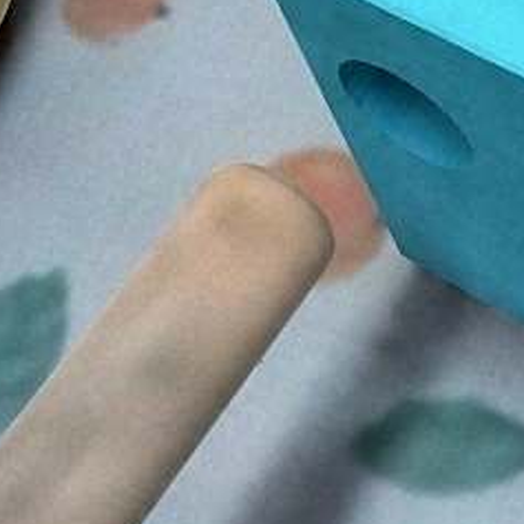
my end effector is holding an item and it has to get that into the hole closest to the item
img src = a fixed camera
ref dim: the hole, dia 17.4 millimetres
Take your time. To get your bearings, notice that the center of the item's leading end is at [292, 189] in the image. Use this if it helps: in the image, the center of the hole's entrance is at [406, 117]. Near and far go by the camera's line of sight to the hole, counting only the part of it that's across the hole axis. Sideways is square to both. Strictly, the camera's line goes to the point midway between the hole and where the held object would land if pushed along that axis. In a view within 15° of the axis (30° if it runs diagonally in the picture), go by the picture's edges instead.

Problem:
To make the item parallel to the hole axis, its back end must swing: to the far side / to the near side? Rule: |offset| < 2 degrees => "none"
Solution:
Far side
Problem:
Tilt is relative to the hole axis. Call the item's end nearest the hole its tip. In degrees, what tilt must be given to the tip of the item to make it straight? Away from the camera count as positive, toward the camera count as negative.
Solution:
-4°
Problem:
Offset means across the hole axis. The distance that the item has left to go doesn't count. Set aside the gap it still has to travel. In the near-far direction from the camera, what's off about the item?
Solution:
It's too far from the camera.
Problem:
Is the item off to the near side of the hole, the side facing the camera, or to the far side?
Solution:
far
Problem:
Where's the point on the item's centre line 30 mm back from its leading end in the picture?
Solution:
[120, 418]
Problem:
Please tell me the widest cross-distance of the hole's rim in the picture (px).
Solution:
167 px
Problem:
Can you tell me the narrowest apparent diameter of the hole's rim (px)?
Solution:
55 px
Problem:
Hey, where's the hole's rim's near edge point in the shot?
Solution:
[425, 95]
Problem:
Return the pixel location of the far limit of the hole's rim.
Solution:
[389, 137]
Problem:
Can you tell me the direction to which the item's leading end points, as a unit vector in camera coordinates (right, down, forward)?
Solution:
[0.51, -0.79, 0.33]
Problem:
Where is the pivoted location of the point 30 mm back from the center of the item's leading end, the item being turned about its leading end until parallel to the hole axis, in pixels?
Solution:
[117, 418]
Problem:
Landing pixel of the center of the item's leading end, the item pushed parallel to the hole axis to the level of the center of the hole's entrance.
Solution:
[356, 105]
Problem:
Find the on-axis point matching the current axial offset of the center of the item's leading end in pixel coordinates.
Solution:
[340, 205]
